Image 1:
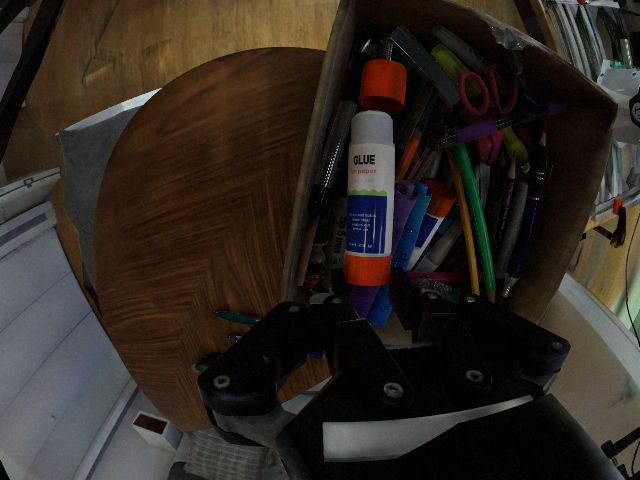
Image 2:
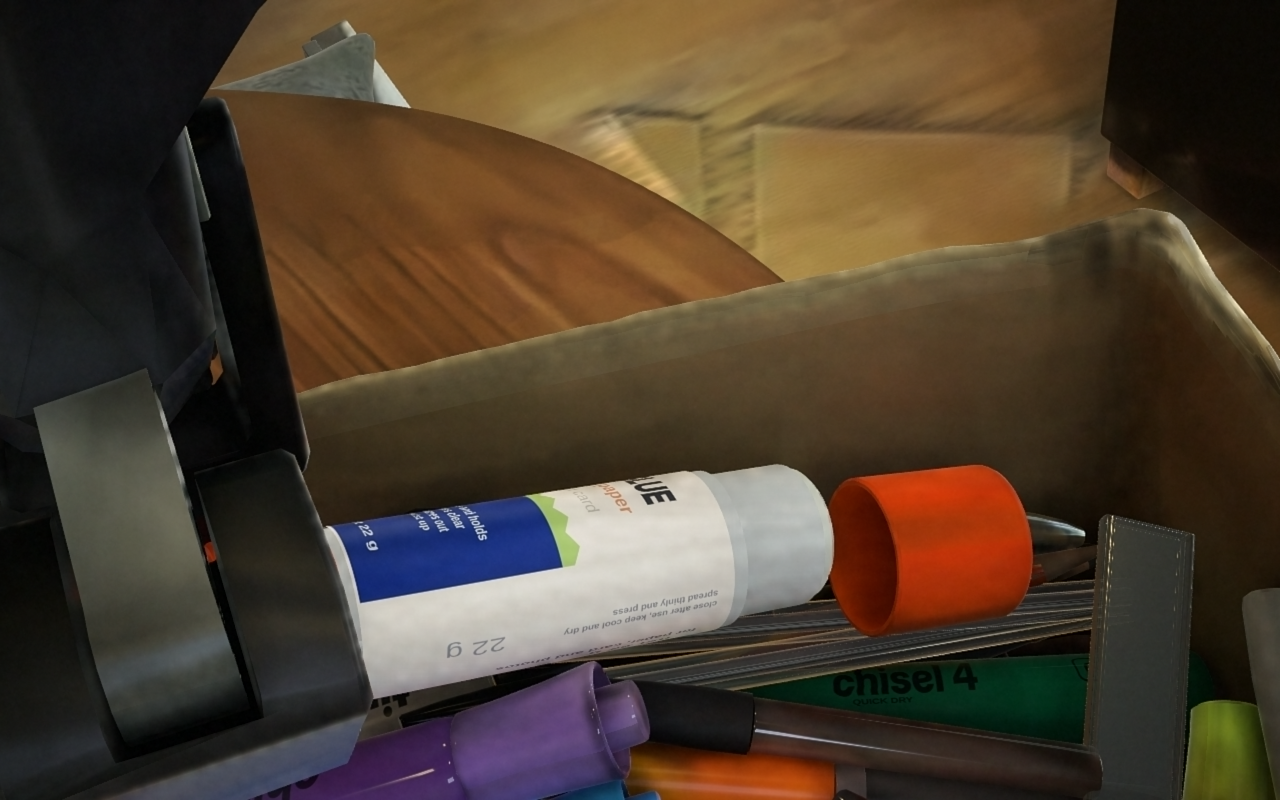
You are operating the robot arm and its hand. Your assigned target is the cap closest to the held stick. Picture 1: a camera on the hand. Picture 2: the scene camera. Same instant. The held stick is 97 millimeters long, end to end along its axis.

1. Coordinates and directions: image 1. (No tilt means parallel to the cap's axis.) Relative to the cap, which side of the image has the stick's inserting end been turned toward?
Left
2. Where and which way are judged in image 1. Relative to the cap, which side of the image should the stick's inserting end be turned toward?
Right
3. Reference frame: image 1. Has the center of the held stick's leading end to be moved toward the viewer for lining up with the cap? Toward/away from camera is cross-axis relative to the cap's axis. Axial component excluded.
No
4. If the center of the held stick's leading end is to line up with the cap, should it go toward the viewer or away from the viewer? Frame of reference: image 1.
Away
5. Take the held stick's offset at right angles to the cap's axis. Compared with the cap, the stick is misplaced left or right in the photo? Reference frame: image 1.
Left
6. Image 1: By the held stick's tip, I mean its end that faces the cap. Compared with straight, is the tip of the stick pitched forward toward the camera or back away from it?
The tip is pitched back away from the camera.
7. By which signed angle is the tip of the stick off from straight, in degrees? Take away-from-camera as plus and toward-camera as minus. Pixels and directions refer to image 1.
+2.3°
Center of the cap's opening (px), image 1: (381, 104)
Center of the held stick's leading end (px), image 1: (372, 116)
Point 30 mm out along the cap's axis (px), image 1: (376, 151)
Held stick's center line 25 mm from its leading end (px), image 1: (372, 156)
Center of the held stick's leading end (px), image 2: (801, 531)
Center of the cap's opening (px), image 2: (860, 557)
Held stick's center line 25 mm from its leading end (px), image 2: (669, 553)
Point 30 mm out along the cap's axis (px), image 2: (695, 577)
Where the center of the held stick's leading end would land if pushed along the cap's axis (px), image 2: (852, 526)
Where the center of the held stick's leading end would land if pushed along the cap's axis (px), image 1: (373, 101)
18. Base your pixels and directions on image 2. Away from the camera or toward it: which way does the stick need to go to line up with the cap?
toward
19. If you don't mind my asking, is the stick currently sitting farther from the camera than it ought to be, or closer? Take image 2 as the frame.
farther
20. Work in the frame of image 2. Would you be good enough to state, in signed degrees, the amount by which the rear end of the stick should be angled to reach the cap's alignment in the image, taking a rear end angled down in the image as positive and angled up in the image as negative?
-2.6°
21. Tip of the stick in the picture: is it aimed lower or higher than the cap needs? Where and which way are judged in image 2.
higher
